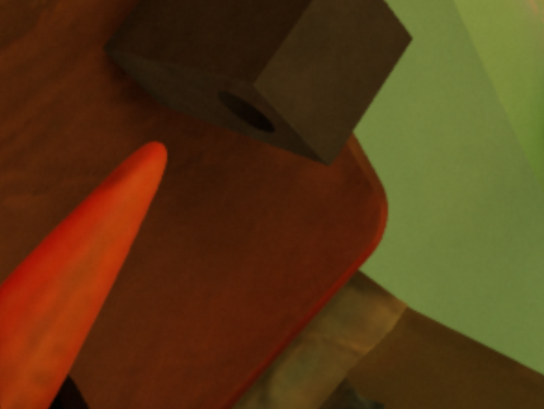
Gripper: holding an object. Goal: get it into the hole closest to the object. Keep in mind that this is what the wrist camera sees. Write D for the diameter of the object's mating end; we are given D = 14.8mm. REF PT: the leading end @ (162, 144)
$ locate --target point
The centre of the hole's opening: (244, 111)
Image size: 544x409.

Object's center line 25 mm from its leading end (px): (106, 220)

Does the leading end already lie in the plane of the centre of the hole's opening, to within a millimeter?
No
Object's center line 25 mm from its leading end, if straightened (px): (106, 220)
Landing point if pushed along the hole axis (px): (206, 83)
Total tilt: 1°
